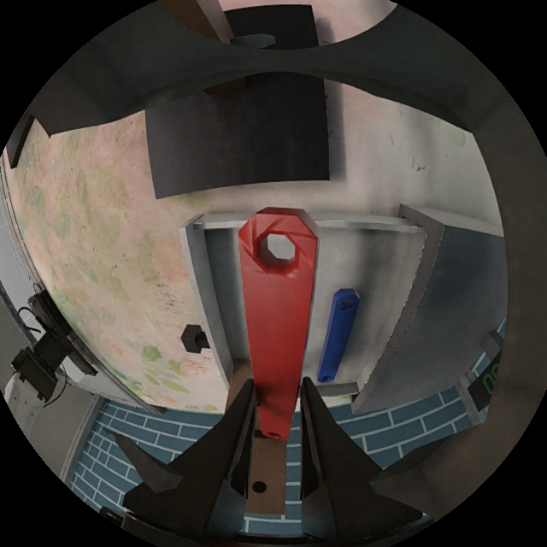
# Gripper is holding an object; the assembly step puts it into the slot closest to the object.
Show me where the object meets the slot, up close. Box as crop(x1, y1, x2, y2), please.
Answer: crop(230, 370, 330, 470)
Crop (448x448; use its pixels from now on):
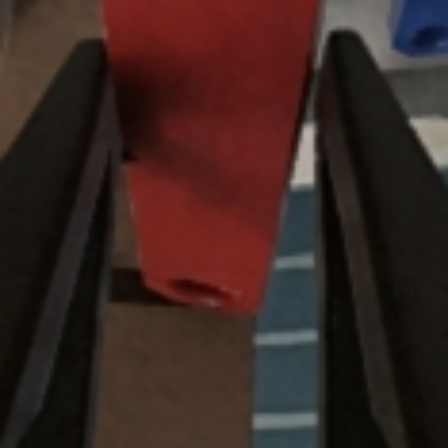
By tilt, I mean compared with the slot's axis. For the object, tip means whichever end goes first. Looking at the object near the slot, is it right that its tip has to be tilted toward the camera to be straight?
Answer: No
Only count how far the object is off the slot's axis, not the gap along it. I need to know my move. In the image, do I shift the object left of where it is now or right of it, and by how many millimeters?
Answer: Left of it, 10.1 mm
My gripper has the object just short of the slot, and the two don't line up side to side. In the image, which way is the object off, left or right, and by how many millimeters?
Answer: Right, 10.1 mm
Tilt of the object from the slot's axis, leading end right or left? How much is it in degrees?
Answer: 1° left
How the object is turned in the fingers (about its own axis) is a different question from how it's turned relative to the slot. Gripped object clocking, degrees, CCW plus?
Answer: -15°
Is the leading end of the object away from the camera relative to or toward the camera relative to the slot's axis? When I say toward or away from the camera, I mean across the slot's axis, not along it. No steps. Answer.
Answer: Toward
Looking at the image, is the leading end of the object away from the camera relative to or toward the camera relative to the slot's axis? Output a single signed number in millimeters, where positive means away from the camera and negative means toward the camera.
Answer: -4.7
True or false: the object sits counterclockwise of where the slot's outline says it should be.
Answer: False.
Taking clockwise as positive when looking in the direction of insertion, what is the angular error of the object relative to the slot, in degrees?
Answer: 15°
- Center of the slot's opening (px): x=149, y=279
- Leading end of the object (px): x=208, y=285
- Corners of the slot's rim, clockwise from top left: x=93, y=250, x=210, y=256, x=208, y=307, x=87, y=300
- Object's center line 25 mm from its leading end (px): x=209, y=241
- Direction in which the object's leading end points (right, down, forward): [0.00, 0.88, 0.47]
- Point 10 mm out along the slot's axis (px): x=145, y=265
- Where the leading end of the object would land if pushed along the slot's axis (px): x=209, y=294
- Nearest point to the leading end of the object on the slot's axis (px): x=147, y=269
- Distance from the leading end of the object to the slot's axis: 11.1 mm
